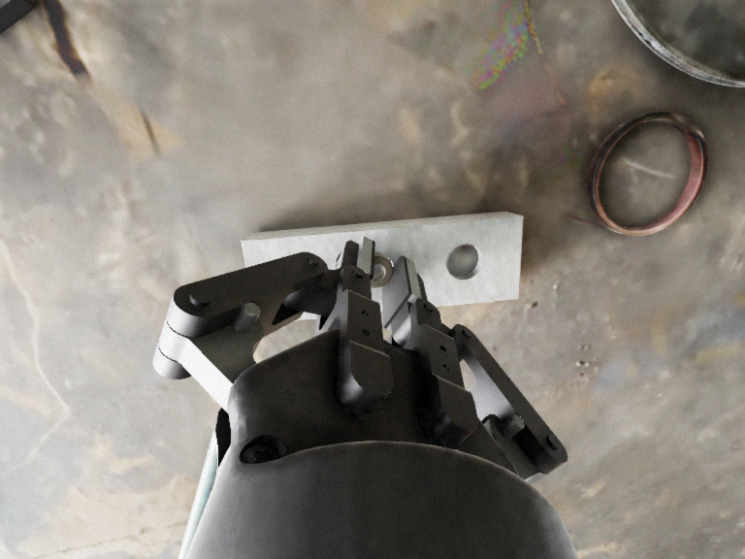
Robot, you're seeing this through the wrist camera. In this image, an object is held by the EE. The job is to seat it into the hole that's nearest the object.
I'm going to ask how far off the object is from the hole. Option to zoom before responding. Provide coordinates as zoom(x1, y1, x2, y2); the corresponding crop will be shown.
zoom(330, 200, 430, 300)
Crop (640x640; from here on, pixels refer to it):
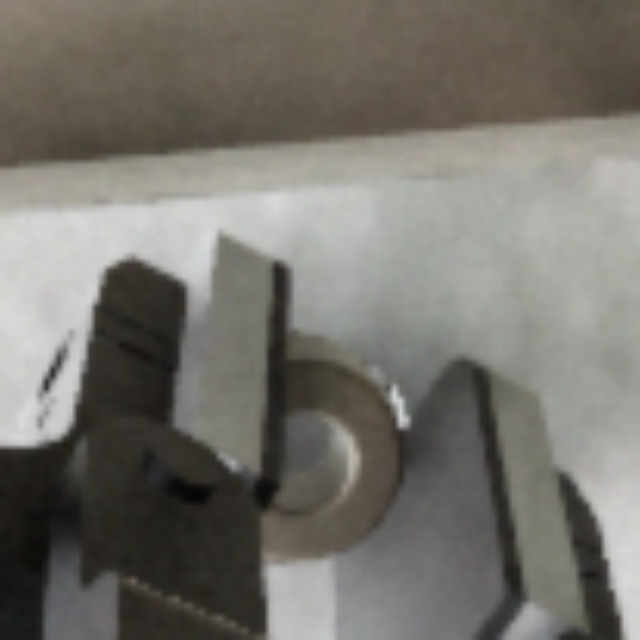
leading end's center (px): [285, 428]
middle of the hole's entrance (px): [290, 451]
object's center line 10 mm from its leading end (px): [300, 461]
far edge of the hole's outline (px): [326, 559]
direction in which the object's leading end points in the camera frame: [-0.12, -0.30, 0.95]
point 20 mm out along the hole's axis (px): [313, 522]
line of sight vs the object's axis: 17°
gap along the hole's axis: 2.9 mm
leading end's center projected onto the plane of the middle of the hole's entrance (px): [282, 419]

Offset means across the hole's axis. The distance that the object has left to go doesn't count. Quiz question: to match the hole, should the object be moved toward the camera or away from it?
Away from it

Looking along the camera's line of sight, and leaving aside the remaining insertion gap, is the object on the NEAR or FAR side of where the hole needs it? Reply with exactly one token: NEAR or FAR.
NEAR
